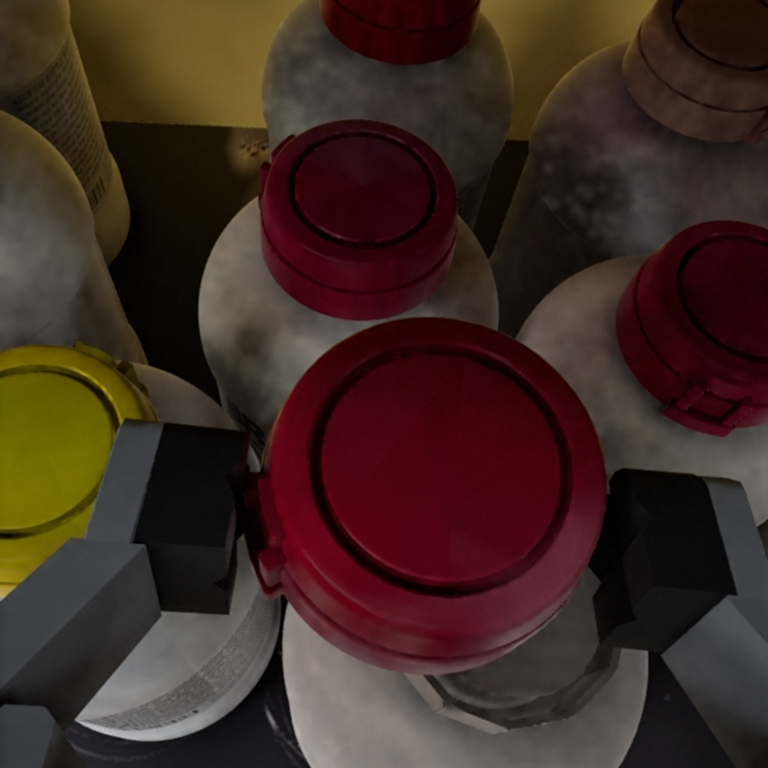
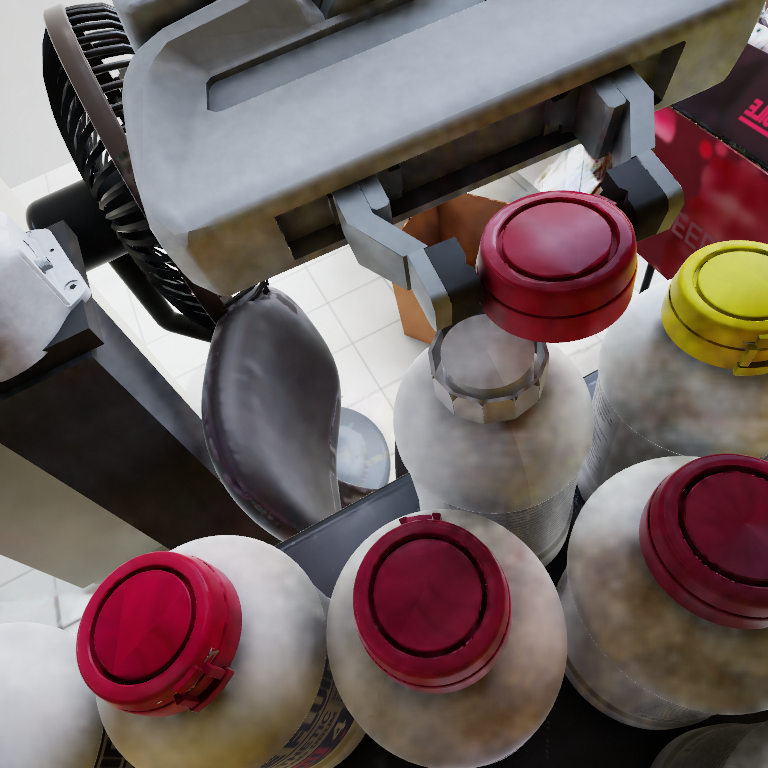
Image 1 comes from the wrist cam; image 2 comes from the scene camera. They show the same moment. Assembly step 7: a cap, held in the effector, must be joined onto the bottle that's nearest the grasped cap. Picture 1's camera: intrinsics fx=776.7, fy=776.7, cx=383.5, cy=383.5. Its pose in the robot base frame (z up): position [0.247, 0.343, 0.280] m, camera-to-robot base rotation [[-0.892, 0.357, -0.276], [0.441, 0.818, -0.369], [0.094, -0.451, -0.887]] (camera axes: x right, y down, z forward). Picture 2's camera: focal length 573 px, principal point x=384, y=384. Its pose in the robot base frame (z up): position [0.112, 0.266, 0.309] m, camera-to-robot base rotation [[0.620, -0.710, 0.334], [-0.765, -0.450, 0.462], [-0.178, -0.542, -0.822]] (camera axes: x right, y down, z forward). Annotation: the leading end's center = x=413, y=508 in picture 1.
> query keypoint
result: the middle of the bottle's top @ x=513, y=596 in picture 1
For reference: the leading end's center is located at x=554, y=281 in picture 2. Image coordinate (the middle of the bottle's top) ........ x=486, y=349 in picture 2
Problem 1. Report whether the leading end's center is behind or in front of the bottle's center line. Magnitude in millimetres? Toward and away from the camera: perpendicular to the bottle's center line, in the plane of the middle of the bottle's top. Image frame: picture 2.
Behind, 5.7 mm
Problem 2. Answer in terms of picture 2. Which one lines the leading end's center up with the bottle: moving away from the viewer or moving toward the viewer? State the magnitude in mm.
Toward, 5.7 mm
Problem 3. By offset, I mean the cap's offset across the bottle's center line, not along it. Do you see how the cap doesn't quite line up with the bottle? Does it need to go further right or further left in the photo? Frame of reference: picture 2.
It needs to go further left.
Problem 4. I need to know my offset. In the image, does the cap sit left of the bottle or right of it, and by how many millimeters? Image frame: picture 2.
Right of it, 20.2 mm
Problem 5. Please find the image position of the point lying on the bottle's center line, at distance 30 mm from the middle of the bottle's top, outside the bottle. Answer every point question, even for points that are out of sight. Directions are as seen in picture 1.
x=568, y=549
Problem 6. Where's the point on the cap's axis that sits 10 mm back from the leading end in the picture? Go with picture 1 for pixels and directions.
x=423, y=484
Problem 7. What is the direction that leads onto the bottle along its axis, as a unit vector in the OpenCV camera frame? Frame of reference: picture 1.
[-0.09, 0.45, 0.89]
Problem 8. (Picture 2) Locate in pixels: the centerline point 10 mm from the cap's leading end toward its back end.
x=556, y=257
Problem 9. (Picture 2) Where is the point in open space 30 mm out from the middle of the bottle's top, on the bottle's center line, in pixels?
x=483, y=289
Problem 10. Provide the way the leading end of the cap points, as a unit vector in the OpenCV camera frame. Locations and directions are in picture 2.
[0.19, 0.54, 0.82]
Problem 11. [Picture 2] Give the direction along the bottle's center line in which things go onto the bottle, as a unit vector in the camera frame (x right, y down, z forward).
[0.18, 0.54, 0.82]
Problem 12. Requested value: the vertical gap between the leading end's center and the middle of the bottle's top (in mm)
26.4 mm
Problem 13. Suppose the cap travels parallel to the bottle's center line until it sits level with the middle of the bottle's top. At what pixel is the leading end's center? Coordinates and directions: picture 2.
x=549, y=336
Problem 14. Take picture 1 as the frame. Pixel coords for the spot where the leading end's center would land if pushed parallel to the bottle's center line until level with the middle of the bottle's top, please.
x=393, y=556
